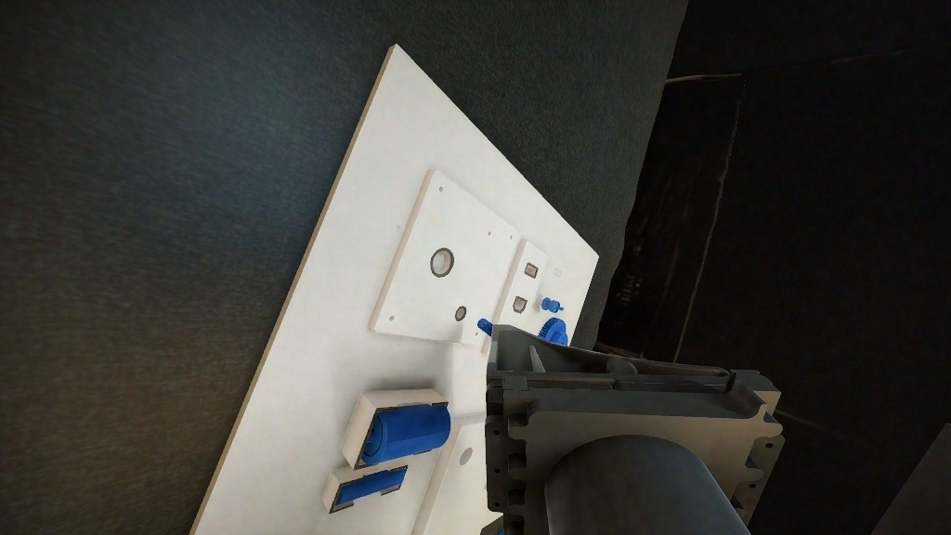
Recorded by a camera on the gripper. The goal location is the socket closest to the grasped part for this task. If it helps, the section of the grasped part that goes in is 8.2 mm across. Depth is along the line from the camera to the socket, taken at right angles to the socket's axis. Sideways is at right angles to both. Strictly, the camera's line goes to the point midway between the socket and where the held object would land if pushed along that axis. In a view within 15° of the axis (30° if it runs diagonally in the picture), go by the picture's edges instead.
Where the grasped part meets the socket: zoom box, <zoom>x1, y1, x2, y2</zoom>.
<zoom>430, 260, 530, 360</zoom>
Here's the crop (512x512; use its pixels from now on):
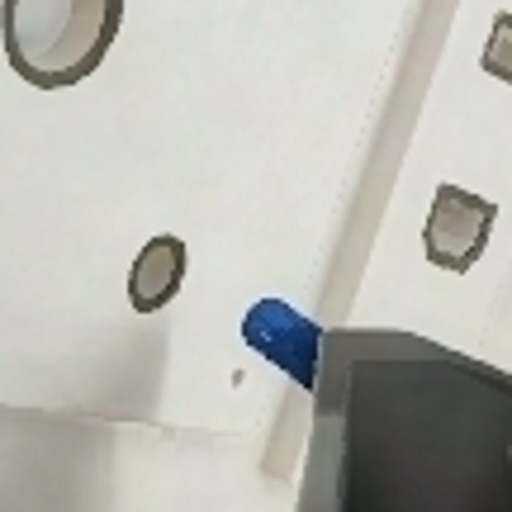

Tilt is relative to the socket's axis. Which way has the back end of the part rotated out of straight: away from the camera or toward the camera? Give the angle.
Toward the camera, 9.1°

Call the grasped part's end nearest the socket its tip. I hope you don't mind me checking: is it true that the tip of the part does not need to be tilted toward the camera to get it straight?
No

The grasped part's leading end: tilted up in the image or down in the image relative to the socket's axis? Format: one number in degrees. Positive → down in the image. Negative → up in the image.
-7.9

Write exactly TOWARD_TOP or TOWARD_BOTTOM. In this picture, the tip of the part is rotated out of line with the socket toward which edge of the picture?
TOWARD_TOP

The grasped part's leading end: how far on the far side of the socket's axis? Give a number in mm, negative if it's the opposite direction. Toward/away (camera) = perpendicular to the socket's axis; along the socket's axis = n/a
0.1

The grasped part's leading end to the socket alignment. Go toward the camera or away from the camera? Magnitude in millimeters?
toward, 0.1 mm

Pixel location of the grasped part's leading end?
(264, 321)

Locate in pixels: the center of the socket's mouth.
(157, 273)

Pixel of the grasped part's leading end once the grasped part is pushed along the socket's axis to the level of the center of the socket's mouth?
(158, 273)

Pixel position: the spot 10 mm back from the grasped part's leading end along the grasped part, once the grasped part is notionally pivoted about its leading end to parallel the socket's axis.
(315, 345)
